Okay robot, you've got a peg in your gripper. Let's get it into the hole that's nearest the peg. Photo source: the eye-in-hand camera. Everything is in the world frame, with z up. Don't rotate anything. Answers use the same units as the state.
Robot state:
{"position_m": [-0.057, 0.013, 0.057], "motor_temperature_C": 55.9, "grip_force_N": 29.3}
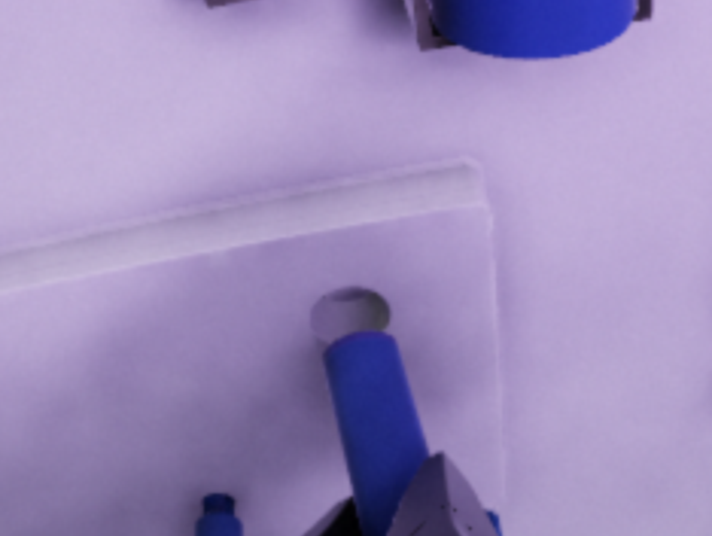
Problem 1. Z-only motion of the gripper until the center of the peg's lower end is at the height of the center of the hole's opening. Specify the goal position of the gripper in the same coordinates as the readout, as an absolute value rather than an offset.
[-0.057, 0.013, 0.049]
